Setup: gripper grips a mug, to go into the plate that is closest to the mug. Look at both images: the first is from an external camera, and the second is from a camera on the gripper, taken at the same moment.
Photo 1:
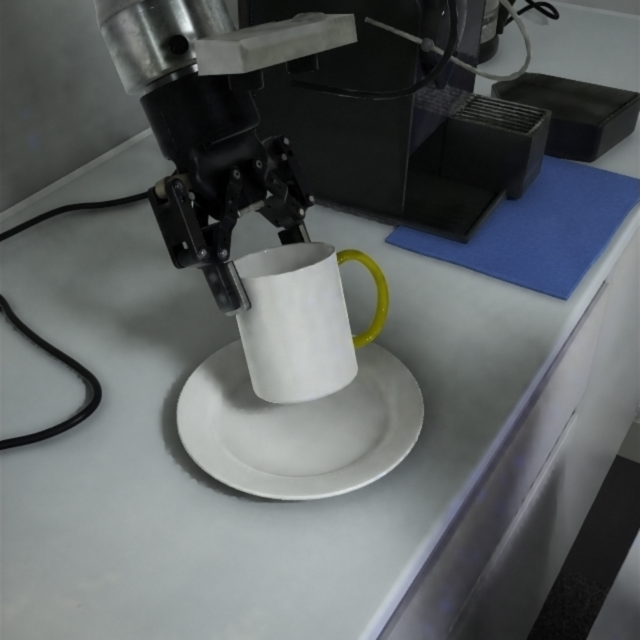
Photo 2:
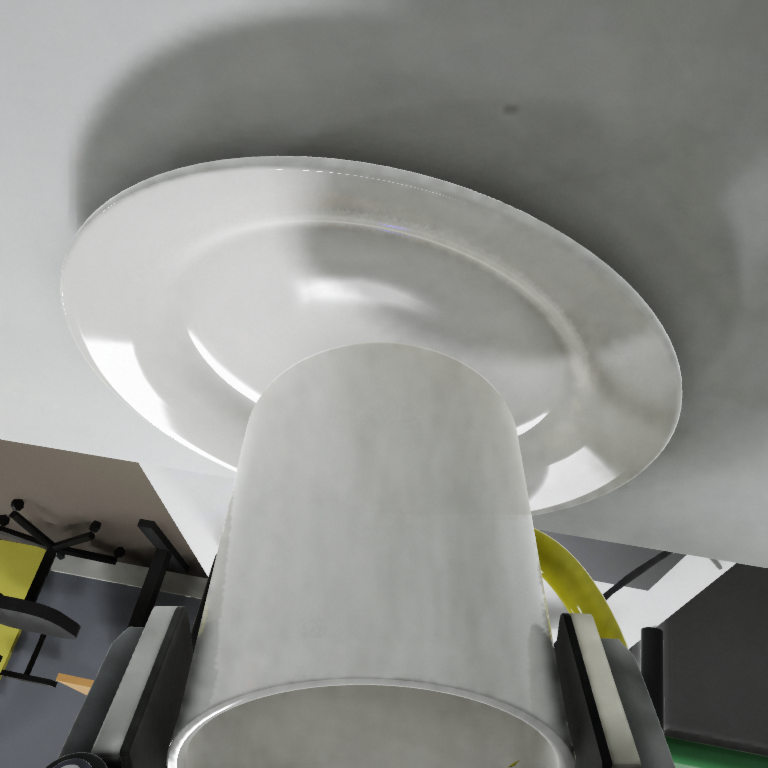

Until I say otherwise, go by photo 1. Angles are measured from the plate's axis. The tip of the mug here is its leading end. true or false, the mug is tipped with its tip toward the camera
true
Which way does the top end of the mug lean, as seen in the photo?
Left
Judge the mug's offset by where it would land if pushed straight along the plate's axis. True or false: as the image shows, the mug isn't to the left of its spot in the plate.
True
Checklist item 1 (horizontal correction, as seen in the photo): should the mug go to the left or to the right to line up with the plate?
Left
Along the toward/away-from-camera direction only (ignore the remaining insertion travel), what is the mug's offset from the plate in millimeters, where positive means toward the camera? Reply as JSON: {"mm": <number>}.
{"mm": -8.1}
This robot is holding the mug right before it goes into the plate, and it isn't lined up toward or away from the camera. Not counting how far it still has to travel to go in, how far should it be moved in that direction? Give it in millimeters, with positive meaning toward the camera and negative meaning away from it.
+8.1 mm
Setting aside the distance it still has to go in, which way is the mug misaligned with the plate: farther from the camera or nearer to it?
Farther
